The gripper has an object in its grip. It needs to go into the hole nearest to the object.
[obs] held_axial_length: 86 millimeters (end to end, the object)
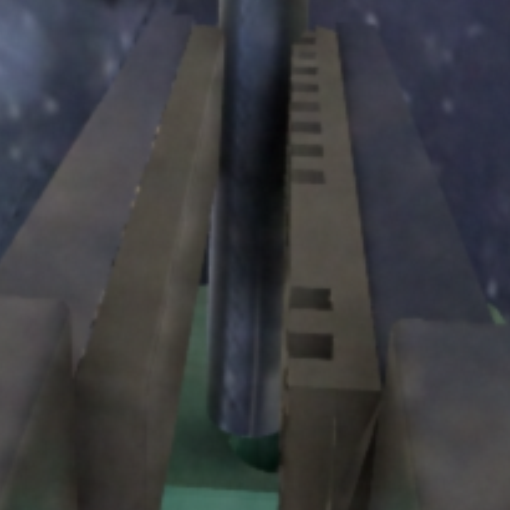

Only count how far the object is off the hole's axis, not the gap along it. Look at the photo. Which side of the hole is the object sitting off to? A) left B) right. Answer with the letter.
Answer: A
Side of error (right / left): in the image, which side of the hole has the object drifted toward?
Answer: Left
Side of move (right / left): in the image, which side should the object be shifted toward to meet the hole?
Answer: Right
